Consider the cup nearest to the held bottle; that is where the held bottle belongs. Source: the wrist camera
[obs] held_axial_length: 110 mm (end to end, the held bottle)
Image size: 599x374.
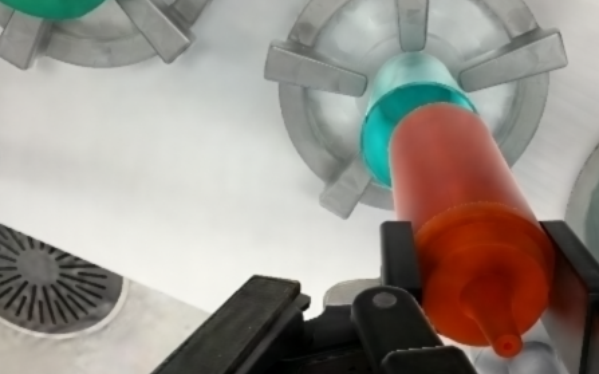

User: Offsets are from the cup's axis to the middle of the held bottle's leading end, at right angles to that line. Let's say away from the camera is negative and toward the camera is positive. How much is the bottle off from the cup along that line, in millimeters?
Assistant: +9.3 mm
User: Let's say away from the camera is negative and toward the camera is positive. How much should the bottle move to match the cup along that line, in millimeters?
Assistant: -9.3 mm
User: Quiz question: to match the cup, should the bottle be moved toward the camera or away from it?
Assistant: Away from it
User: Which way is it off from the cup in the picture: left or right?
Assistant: Right
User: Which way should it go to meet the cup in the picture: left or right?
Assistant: Left
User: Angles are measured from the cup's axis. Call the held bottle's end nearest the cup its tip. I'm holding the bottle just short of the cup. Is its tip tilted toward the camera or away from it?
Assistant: Toward the camera.
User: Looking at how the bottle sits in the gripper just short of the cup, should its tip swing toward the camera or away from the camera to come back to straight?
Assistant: Its tip should swing 2° away from the camera.
